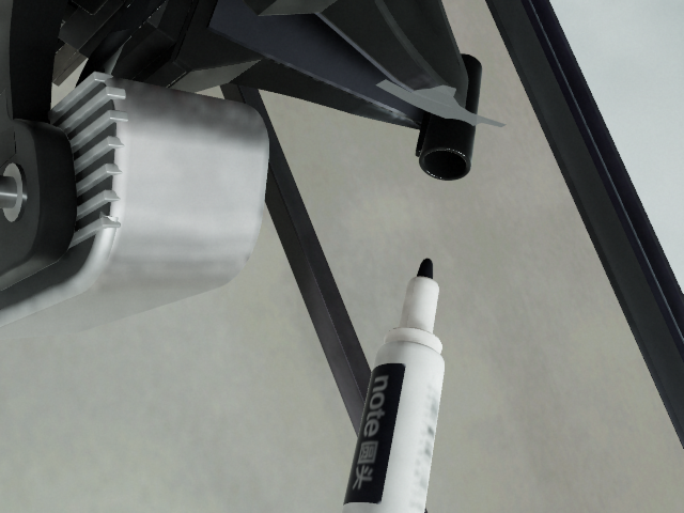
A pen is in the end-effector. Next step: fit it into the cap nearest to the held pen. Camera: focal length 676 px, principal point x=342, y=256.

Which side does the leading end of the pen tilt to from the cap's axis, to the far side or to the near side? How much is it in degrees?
far side, 6.5°
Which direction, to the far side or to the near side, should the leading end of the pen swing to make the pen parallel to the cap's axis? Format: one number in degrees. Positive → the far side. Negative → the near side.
-6.5
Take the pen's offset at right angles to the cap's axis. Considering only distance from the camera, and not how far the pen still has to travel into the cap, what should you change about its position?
Move it farther from the camera
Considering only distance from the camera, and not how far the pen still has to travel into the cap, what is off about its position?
It is too close to the camera
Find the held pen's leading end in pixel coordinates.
x=428, y=259
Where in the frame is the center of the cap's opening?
x=444, y=165
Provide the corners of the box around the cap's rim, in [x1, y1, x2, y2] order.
[423, 151, 466, 178]
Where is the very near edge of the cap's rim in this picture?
x=447, y=151
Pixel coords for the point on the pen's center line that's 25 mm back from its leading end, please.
x=411, y=351
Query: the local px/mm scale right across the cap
3.7
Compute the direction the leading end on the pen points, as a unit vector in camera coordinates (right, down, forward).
[0.21, -0.80, 0.57]
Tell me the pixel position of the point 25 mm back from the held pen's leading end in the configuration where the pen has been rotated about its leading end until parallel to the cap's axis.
x=409, y=356
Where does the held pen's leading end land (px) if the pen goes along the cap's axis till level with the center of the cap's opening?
x=449, y=146
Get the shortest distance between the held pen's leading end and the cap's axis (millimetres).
8.4 mm
